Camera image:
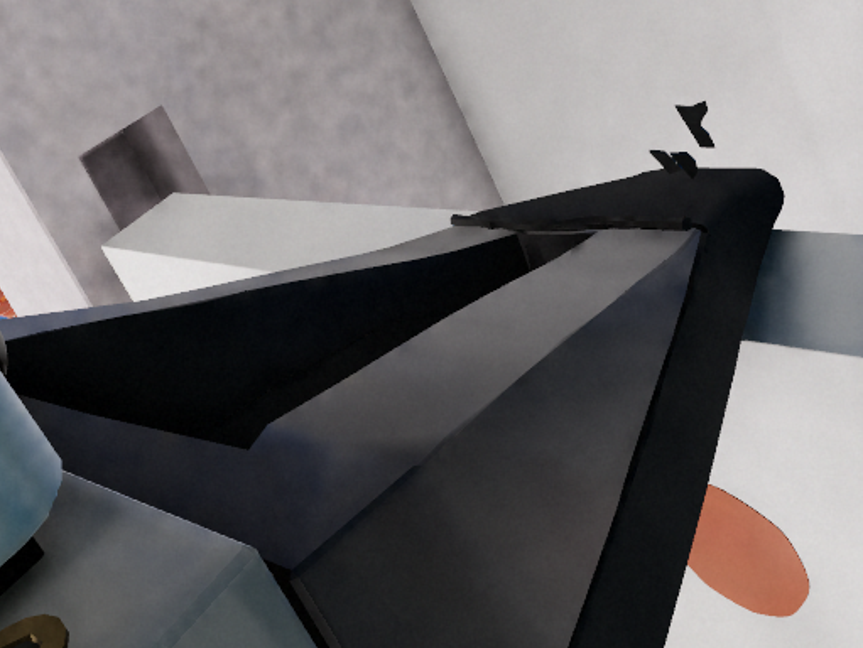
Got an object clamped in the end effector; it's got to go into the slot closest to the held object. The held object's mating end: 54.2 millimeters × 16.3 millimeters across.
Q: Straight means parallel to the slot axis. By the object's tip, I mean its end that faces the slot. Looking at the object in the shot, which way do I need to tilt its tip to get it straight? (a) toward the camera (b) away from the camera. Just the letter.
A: a
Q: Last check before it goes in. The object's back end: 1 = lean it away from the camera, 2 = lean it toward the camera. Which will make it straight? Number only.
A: 1
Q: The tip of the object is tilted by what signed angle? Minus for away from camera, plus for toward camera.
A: -3°
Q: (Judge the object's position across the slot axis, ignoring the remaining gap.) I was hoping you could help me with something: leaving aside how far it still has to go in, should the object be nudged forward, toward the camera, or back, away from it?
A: back
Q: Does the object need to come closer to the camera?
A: No.
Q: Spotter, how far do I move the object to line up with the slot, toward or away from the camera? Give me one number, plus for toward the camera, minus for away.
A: -4 mm
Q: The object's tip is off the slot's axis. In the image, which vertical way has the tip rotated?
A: Up
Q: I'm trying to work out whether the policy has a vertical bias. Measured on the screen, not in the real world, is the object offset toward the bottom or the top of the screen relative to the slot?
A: Bottom
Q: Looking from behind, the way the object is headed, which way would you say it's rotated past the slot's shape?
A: Counterclockwise.
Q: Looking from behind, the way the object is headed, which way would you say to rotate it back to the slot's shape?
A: Clockwise.
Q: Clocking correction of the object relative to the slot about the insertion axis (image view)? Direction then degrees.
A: CW 4 deg
